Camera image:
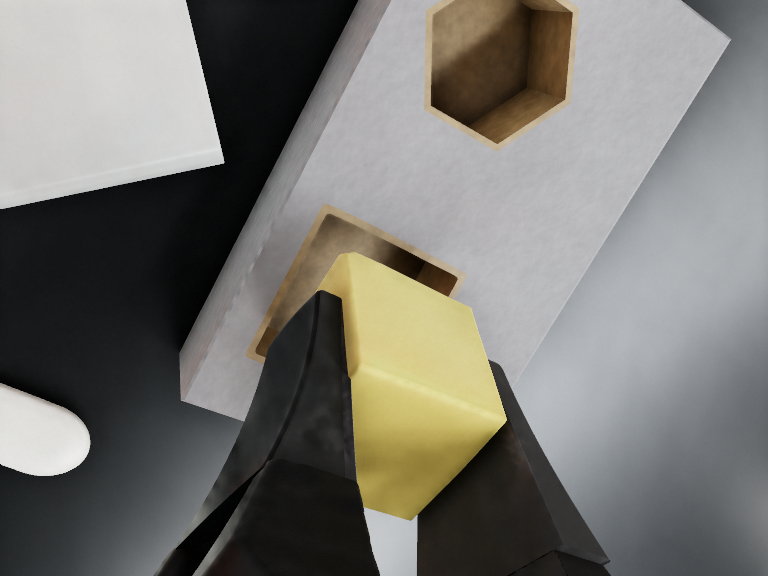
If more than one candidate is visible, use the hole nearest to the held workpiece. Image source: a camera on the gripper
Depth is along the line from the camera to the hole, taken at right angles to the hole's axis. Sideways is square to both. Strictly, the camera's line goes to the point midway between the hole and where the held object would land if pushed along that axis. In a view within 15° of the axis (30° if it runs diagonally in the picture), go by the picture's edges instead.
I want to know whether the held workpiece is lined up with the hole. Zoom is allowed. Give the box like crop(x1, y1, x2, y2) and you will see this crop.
crop(100, 120, 520, 540)
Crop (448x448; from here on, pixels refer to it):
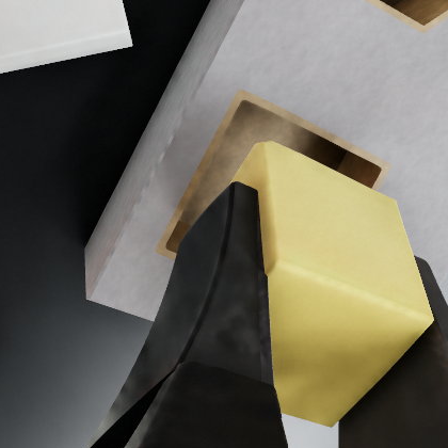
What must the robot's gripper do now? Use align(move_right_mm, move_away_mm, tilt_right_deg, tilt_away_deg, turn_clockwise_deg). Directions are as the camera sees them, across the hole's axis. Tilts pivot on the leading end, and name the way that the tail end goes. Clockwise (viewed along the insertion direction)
align(-0.5, 0.9, 13, -10, 0)
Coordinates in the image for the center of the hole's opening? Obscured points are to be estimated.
(275, 208)
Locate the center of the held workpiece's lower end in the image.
(288, 226)
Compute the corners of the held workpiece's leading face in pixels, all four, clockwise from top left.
(260, 134), (400, 197), (311, 303), (178, 253)
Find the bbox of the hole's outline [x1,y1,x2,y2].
[161, 98, 385, 304]
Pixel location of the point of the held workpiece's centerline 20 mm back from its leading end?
(298, 292)
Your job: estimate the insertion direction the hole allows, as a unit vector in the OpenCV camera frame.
[-0.26, -0.37, 0.89]
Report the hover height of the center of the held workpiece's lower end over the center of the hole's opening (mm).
12
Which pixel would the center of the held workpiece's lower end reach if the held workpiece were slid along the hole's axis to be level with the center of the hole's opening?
(275, 204)
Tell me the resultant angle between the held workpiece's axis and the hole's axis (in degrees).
16.4
